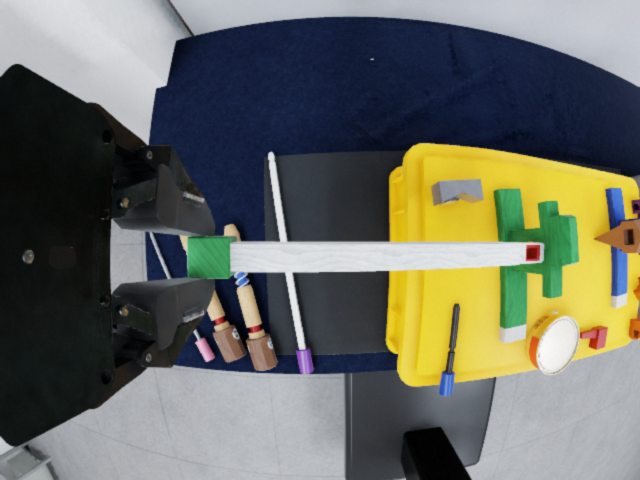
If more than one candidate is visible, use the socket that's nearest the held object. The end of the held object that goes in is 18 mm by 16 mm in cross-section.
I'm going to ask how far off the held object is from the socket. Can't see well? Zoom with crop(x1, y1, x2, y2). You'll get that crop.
crop(390, 140, 640, 390)
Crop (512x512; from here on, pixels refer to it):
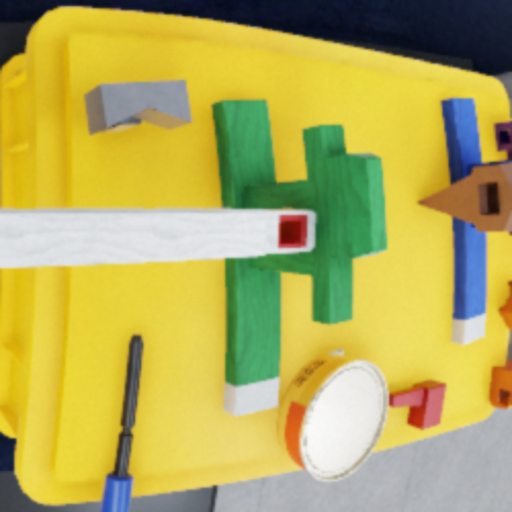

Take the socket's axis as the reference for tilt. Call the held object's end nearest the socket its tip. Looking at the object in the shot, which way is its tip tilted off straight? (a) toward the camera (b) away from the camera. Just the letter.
b

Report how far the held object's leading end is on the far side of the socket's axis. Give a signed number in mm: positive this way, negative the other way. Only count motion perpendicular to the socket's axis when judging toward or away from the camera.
-2

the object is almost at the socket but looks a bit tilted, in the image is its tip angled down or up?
its tip is angled down.

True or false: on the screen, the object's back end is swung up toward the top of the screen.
True

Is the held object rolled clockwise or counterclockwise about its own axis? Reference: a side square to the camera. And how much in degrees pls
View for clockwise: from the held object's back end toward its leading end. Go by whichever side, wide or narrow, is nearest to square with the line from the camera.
Clockwise, 5 deg

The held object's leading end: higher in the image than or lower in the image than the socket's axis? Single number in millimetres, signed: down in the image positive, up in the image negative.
0

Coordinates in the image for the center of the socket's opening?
(488, 198)

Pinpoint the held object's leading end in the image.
(305, 229)

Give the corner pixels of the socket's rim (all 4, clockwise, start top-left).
(477, 183), (497, 182), (499, 214), (479, 215)

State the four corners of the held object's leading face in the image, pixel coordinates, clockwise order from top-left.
(295, 211), (316, 212), (315, 248), (294, 245)

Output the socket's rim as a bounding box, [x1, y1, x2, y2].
[477, 182, 499, 215]

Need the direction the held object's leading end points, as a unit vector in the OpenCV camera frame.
[0.99, 0.00, 0.12]

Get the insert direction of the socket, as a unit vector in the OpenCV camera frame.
[1.00, -0.09, -0.05]

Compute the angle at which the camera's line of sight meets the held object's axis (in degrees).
41 deg

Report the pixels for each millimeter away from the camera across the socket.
1.2

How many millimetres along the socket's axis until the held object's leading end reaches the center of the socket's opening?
Can't tell exactly at this size: about 142 to 186 mm. A closer look would settle it.

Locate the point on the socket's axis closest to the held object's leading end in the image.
(302, 229)

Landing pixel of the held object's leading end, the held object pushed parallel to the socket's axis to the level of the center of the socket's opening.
(491, 199)
